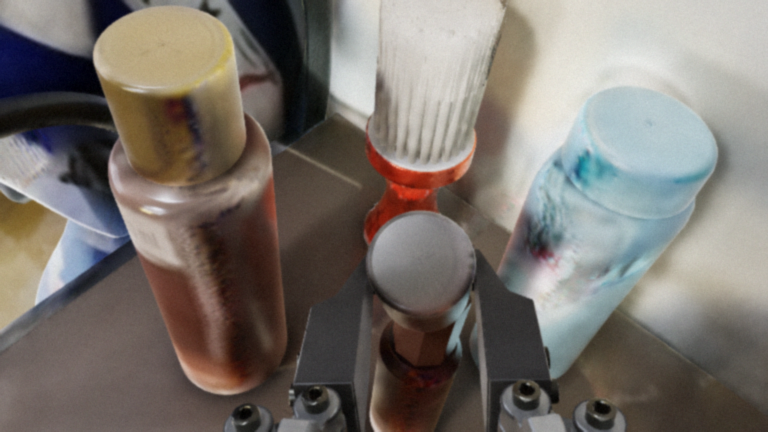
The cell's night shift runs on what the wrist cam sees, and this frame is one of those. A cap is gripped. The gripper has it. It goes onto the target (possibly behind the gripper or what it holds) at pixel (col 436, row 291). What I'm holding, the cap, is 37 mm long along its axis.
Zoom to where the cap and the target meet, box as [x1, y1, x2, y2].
[280, 130, 530, 380]
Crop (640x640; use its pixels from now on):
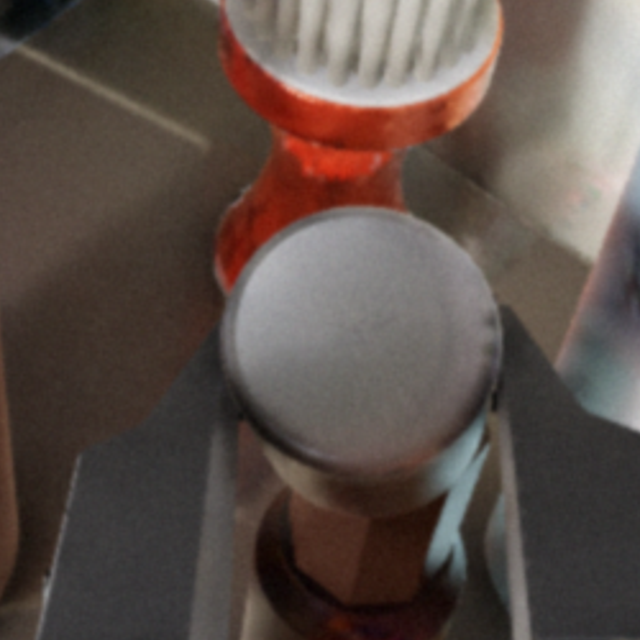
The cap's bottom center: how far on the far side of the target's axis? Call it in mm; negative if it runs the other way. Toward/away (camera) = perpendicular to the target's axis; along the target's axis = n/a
-3.4
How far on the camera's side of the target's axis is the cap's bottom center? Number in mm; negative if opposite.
3.4
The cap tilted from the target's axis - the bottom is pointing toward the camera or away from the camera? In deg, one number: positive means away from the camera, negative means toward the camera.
22
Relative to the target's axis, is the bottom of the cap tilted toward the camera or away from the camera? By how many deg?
Away, 22°
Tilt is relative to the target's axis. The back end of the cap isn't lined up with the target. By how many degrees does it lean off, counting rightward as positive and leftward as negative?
-4°
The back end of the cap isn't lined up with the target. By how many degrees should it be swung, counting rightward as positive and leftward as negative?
+4°
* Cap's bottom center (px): (368, 402)
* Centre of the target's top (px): (400, 413)
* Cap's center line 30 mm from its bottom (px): (357, 347)
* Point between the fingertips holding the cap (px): (361, 314)
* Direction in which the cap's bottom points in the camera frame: [0.10, 0.31, 0.95]
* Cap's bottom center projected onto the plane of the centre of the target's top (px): (363, 426)
